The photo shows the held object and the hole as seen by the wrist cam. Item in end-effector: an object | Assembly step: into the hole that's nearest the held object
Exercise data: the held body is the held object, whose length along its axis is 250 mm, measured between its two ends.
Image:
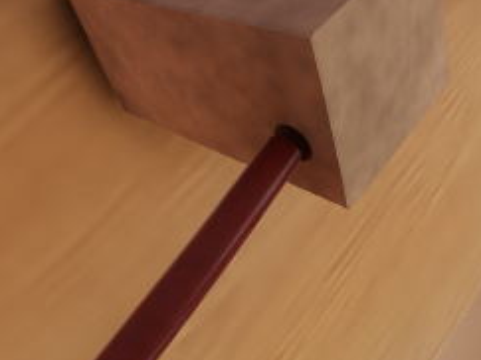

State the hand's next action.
Tilt the object's rear end 7.0° left and 7.0° to the far side, pivoting on its leading end. Then push it straight in.
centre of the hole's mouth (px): (292, 142)
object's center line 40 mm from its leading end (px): (135, 348)
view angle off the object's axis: 54.2°
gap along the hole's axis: 2.4 mm
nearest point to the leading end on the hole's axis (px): (284, 151)
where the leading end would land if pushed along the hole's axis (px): (292, 141)
